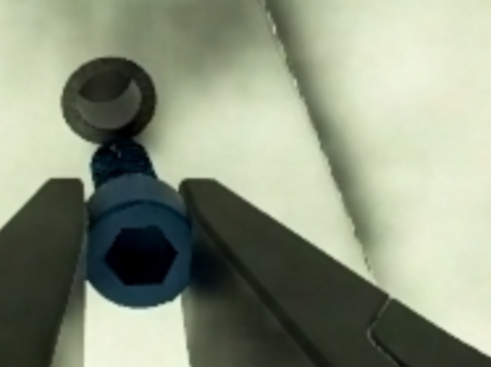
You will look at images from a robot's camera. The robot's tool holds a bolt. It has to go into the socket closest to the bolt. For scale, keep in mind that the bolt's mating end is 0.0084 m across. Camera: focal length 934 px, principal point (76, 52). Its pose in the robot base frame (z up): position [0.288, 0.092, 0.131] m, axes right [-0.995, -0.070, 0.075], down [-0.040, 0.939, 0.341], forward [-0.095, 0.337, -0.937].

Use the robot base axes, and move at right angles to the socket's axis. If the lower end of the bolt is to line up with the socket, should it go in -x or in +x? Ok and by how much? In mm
+x, 2 mm
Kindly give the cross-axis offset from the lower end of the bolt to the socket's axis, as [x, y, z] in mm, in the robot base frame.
[2.0, -8.4, 0.0]
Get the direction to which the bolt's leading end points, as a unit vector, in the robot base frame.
[-0.06, 0.13, -0.99]
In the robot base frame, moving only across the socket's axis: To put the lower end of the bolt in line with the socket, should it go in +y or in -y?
-y
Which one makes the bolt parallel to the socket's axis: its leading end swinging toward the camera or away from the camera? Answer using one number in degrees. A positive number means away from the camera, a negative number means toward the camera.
-8.2
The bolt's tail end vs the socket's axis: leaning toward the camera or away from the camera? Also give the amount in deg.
Toward, 8.2 degrees
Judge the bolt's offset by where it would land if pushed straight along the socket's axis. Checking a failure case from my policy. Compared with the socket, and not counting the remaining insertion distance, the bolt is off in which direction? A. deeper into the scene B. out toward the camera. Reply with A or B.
A
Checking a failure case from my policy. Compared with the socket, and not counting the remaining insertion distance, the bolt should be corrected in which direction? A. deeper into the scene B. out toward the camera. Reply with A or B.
B
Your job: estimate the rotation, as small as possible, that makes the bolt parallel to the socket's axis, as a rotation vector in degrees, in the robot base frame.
[-8, -3, 0]
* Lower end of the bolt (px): (120, 165)
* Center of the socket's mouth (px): (108, 101)
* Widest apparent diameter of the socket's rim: 65 px
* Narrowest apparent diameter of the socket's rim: 59 px
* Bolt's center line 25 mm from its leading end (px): (136, 239)
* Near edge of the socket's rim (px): (101, 72)
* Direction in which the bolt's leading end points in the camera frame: [-0.02, -0.21, 0.98]
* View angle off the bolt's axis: 19.6 degrees
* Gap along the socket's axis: 2 mm
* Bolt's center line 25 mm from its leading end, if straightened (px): (146, 266)
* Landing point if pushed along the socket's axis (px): (118, 158)
